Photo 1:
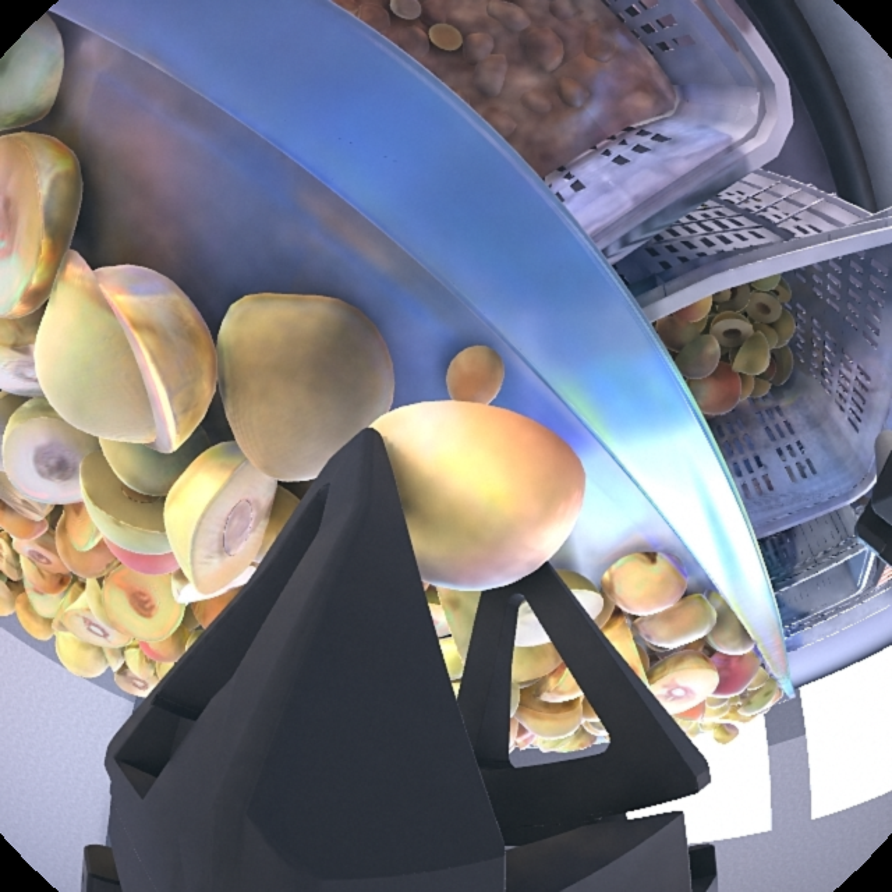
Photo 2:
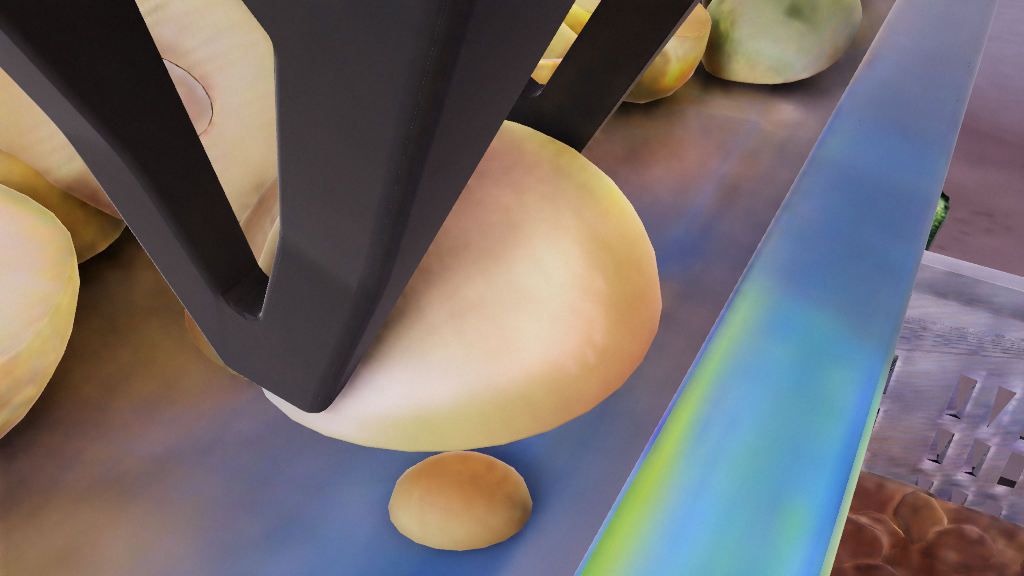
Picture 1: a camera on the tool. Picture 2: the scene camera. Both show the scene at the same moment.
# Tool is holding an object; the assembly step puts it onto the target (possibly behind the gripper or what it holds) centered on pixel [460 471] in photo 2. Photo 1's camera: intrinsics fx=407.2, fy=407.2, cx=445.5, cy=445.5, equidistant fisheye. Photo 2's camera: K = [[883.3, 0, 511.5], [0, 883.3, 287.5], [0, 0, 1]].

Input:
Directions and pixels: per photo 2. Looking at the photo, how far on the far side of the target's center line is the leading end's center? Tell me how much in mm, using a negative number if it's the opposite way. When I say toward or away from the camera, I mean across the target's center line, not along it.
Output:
0.2

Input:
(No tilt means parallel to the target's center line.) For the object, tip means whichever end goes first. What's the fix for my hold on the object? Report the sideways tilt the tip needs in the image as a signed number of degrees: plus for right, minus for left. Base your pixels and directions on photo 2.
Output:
-6°

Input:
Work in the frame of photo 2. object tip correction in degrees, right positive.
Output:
-6

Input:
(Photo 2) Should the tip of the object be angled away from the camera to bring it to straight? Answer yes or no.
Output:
yes

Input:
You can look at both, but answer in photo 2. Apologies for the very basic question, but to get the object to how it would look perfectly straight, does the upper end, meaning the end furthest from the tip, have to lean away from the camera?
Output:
No

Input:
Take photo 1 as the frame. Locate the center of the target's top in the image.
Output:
(474, 393)

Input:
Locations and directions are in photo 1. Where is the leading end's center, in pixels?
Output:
(468, 481)

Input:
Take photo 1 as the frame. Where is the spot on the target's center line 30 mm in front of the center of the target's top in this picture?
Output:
(470, 468)

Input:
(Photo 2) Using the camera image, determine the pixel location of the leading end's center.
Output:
(456, 307)

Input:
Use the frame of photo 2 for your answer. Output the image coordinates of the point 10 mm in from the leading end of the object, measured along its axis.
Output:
(446, 246)

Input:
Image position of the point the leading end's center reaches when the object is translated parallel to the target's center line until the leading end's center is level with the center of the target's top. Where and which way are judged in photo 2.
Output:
(460, 470)

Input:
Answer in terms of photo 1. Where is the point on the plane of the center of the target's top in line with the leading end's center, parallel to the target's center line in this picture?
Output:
(473, 393)
